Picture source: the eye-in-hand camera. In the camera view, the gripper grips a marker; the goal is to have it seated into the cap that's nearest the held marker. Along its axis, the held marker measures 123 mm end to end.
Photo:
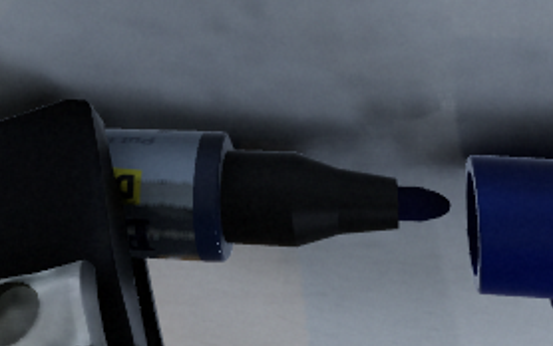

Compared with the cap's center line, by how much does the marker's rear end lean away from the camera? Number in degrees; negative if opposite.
1
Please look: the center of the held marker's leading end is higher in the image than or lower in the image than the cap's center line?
Higher
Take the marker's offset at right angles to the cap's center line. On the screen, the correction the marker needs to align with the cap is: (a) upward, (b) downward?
(b) downward
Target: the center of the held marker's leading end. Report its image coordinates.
[450, 205]
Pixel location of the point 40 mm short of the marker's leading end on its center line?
[167, 193]
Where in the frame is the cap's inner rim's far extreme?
[467, 221]
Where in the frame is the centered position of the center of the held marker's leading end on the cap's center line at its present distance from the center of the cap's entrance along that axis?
[451, 221]
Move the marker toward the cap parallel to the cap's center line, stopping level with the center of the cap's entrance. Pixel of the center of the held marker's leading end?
[471, 206]
